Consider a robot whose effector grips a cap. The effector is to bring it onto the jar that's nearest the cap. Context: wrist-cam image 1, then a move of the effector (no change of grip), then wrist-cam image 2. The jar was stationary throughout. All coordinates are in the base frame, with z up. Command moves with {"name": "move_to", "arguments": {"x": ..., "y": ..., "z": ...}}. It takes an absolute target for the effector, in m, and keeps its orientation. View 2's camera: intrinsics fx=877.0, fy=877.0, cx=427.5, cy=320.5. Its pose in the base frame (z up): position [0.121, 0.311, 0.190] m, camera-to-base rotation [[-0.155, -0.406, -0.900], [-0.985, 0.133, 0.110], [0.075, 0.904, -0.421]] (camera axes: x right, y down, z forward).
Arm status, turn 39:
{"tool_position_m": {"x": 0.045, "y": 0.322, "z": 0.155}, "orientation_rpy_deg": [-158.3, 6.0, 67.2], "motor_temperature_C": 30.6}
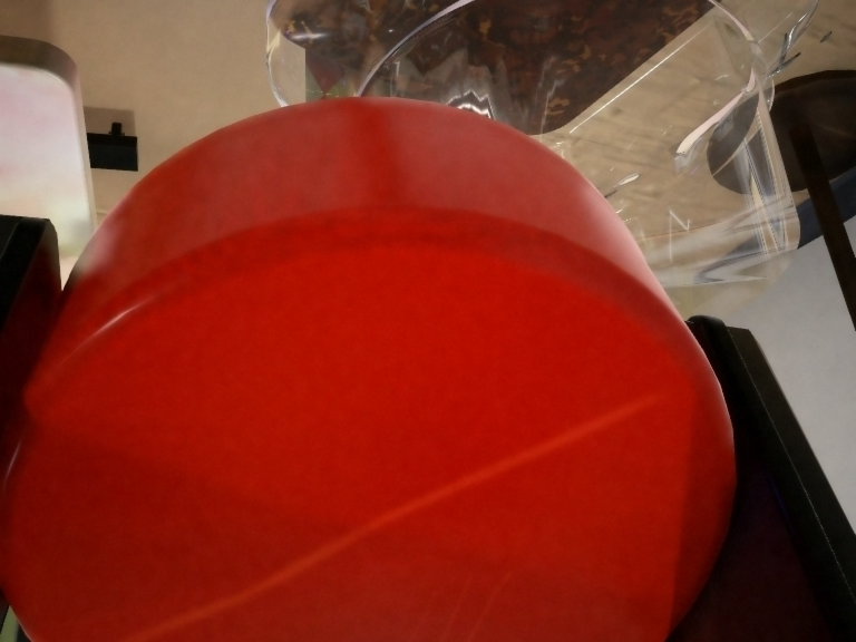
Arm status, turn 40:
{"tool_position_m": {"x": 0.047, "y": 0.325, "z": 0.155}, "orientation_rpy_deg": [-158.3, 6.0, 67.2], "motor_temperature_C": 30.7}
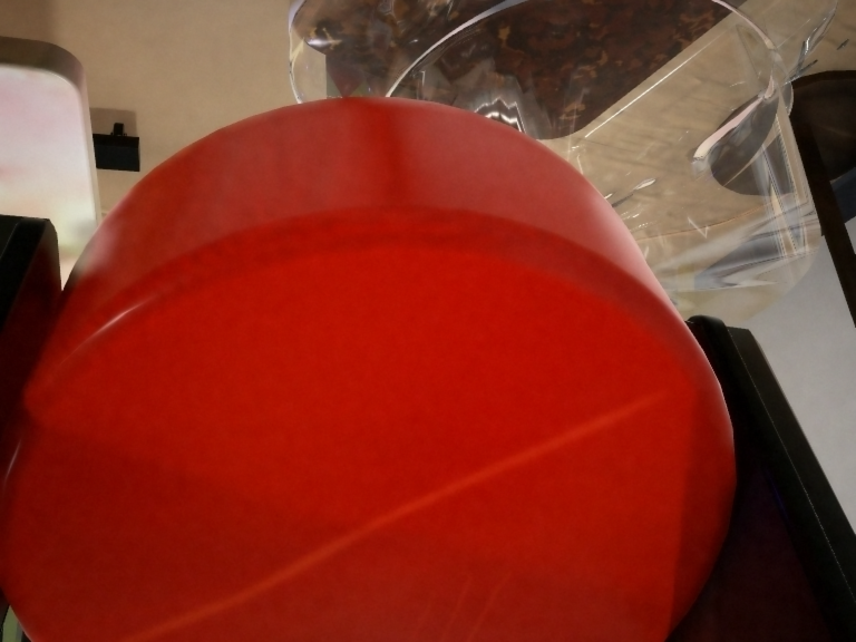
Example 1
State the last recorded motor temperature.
30.7 C
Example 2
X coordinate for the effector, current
0.047
